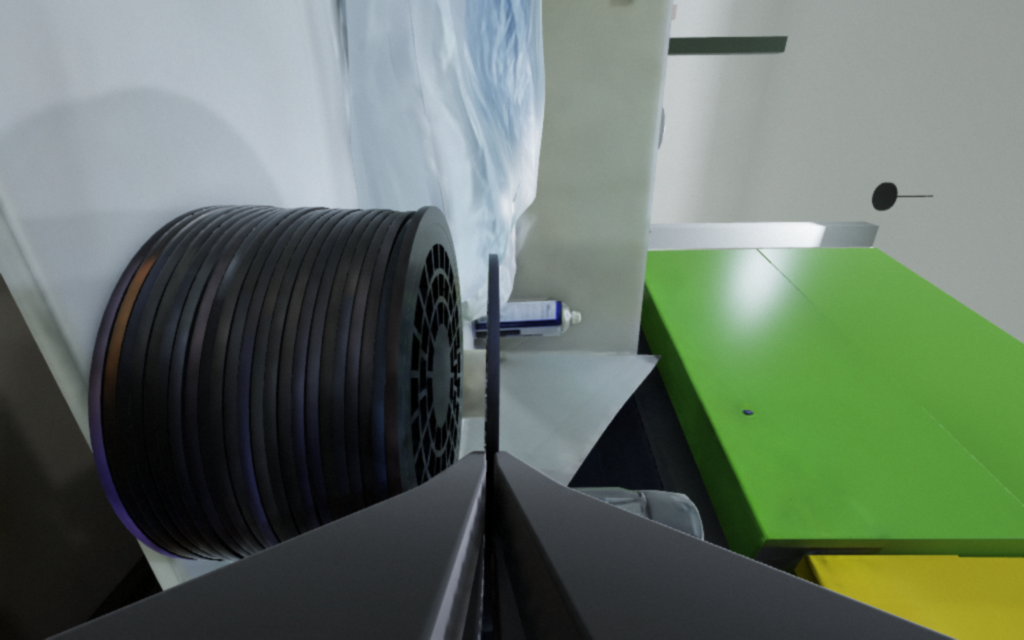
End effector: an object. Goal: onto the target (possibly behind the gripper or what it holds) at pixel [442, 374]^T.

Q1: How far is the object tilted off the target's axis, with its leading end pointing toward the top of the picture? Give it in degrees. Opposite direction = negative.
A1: 1
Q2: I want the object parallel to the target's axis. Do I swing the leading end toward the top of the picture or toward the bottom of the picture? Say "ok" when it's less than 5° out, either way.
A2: ok
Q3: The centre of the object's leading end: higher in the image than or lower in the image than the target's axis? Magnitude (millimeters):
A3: 14.7 mm lower
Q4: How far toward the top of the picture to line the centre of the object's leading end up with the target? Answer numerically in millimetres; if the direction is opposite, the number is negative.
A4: 14.7
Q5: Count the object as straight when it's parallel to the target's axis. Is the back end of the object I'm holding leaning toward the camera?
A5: No.
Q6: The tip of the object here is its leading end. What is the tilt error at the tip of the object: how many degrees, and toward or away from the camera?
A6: 5° toward the camera
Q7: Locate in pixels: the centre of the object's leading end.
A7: (485, 424)
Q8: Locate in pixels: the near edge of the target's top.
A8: (397, 361)
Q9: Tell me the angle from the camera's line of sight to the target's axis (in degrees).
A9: 80
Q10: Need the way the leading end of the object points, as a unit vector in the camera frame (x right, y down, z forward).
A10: [-1.00, -0.02, -0.06]
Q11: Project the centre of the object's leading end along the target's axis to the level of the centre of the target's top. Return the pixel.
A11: (440, 424)
